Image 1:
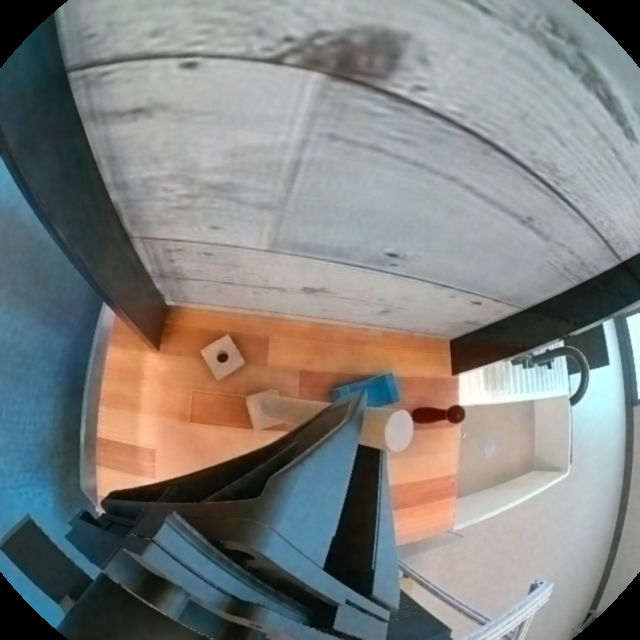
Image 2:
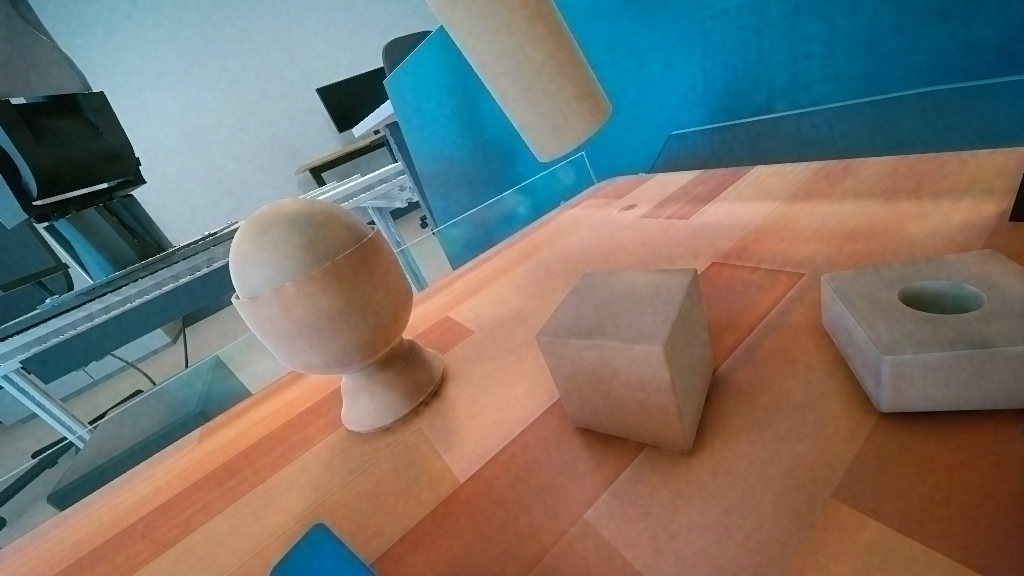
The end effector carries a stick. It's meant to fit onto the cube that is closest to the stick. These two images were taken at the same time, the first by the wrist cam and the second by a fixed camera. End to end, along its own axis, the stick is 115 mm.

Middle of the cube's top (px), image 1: (265, 409)
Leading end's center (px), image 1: (271, 406)
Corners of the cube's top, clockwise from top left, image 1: (244, 396), (277, 387), (287, 421), (254, 431)
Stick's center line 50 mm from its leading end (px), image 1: (307, 413)
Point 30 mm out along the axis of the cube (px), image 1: (269, 409)
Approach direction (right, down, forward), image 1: [-0.27, 0.30, 0.91]
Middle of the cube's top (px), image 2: (614, 301)
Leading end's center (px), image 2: (574, 134)
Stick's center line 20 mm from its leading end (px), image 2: (507, 27)
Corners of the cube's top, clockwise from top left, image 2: (583, 271), (697, 266), (664, 348), (532, 336)
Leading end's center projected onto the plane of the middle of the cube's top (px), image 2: (623, 304)
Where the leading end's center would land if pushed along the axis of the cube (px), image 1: (266, 406)

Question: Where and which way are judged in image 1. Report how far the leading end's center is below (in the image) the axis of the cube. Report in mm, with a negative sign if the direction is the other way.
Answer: -2.6

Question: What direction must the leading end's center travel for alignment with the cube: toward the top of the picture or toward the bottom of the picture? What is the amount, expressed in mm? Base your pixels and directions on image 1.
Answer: Down, 2.6 mm

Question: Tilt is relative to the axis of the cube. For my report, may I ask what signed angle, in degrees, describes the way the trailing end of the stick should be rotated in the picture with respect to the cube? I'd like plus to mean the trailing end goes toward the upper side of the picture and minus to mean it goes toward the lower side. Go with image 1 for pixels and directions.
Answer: +4°

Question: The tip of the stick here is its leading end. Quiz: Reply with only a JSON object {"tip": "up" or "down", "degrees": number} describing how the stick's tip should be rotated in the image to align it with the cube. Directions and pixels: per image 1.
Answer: {"tip": "down", "degrees": 4}

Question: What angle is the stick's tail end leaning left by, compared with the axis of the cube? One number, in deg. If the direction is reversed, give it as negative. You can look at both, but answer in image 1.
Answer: -17

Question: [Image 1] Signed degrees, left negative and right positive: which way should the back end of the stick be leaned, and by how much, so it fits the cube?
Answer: -17°
